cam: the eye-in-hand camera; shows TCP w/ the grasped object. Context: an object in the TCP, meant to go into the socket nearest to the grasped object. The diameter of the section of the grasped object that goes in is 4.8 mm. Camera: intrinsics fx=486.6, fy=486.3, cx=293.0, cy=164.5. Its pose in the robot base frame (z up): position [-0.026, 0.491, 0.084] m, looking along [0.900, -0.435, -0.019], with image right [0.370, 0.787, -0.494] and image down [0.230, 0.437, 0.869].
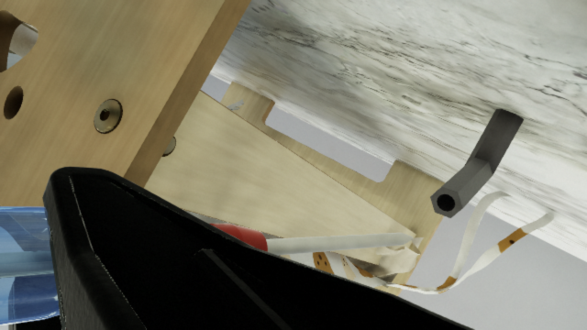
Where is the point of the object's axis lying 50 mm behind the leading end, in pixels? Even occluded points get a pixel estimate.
(330, 243)
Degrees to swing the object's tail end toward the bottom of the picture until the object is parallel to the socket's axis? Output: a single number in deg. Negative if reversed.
18
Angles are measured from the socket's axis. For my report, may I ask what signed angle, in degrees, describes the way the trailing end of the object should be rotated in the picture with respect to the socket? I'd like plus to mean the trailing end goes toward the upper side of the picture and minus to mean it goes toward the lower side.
-18°
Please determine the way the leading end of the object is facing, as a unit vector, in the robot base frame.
[0.92, 0.27, -0.29]
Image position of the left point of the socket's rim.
(436, 200)
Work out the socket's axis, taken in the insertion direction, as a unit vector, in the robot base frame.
[0.84, 0.00, -0.54]
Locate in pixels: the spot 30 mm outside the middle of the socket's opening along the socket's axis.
(420, 227)
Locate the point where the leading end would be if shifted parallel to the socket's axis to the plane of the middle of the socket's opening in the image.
(441, 208)
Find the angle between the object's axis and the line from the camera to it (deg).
31°
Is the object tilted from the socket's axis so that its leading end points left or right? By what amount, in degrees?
Right, 11°
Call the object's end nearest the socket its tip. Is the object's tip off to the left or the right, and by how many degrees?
The right, 11°
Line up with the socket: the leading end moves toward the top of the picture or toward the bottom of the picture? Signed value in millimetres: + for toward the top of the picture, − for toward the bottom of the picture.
3.3
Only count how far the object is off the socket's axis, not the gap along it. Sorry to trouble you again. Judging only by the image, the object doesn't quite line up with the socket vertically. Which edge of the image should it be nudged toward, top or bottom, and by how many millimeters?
Top, 3.3 mm
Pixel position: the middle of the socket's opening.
(445, 202)
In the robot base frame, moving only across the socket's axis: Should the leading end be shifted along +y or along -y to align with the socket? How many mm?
+y, 0.8 mm
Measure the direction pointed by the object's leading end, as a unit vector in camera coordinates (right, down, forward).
[0.70, 0.07, 0.72]
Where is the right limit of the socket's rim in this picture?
(455, 204)
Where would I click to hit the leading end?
(411, 238)
